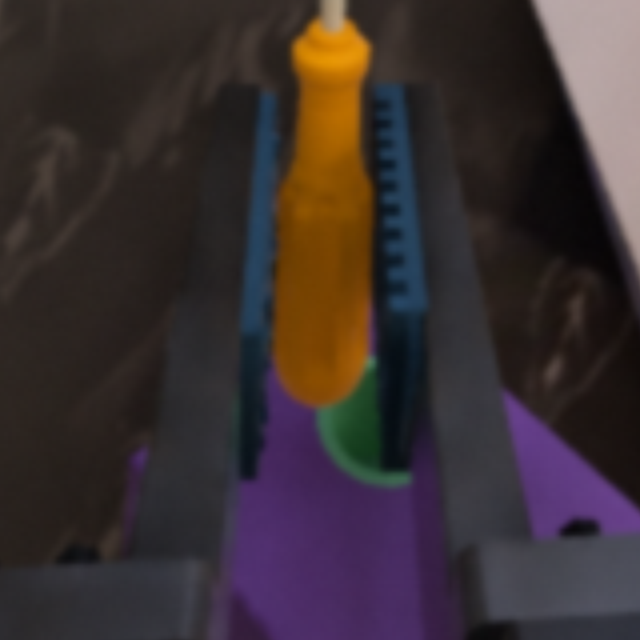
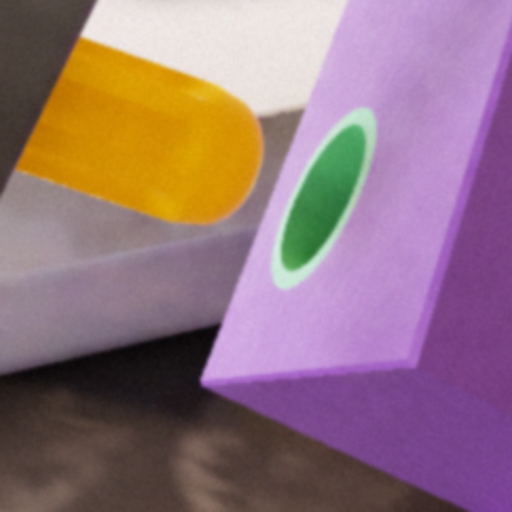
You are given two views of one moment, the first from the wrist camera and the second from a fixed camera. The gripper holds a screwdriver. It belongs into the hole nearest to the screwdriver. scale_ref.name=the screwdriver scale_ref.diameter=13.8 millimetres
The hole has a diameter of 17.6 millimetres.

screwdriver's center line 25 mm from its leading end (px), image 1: (324, 241)
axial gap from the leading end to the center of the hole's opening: 11.5 mm
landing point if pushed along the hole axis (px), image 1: (311, 438)
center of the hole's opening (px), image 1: (386, 417)
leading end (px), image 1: (320, 384)
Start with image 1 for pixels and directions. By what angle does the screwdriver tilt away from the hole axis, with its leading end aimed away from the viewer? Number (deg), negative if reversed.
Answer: -5.6
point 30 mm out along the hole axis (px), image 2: (76, 70)
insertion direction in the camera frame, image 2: [0.87, 0.46, 0.18]
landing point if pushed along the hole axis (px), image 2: (350, 223)
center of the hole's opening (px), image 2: (322, 196)
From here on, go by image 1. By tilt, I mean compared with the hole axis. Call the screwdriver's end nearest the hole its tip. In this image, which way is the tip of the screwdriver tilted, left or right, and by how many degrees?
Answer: Right, 5.7 degrees
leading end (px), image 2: (249, 172)
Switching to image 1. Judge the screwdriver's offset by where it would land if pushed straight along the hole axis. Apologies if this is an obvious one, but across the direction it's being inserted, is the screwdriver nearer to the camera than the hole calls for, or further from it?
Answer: nearer
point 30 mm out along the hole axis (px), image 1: (413, 273)
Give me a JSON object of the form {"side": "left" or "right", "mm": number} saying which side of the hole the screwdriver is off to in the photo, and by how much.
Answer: {"side": "left", "mm": 10.8}
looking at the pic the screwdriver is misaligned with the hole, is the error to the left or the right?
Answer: to the left
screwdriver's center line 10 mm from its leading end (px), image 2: (153, 139)
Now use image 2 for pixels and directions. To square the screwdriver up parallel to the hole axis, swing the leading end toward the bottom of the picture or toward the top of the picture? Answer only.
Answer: down
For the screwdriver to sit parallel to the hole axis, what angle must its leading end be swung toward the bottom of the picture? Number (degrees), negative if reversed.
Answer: 7.8
